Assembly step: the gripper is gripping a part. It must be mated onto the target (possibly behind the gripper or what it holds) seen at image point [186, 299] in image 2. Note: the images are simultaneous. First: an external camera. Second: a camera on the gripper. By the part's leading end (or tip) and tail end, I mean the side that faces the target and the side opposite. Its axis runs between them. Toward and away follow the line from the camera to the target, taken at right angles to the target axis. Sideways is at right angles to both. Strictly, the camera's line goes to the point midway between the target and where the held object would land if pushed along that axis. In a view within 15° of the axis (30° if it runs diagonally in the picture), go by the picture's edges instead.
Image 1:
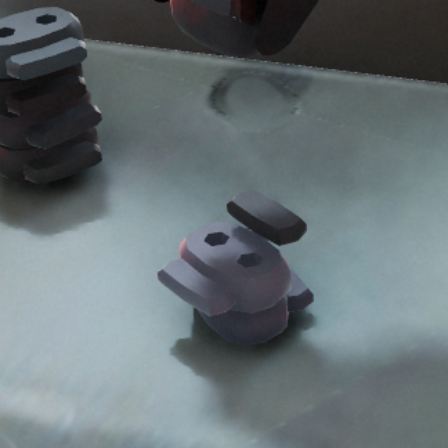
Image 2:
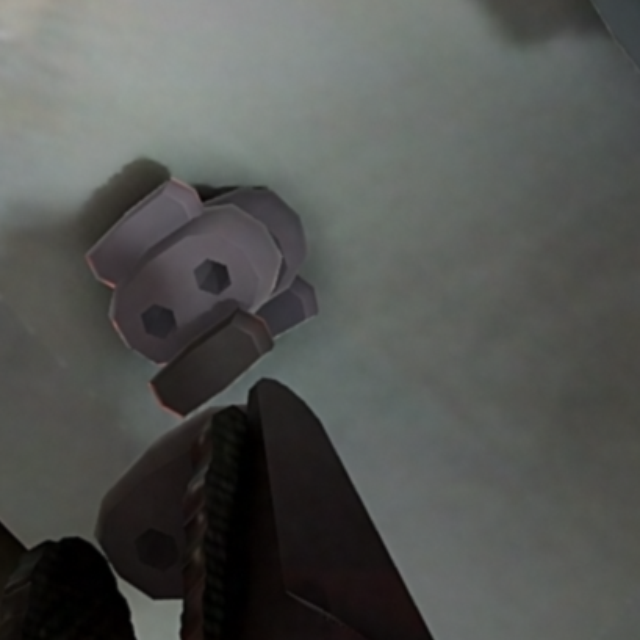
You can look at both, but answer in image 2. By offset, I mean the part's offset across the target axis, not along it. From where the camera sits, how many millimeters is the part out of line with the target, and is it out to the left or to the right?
12 mm, to the right
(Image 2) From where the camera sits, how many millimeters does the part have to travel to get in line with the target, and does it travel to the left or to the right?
12 mm, to the left
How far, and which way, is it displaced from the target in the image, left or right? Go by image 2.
12 mm right
